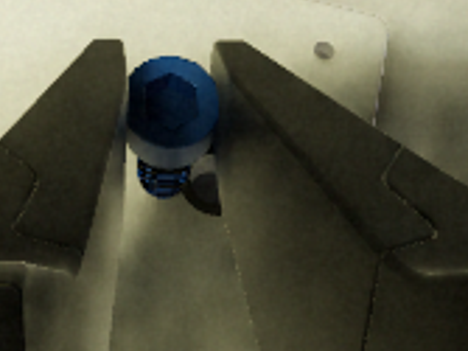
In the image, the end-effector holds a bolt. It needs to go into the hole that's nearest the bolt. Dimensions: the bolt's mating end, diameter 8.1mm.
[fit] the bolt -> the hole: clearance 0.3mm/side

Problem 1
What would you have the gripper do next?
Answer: Move the bolt 8.5 mm right and 5.1 mm away from the camera. Then slide it straight in.
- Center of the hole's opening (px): (216, 178)
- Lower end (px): (162, 172)
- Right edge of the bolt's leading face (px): (189, 178)
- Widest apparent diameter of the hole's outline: 54 px
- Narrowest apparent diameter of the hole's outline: 50 px
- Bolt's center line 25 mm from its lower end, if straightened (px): (168, 107)
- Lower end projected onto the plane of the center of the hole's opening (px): (160, 196)
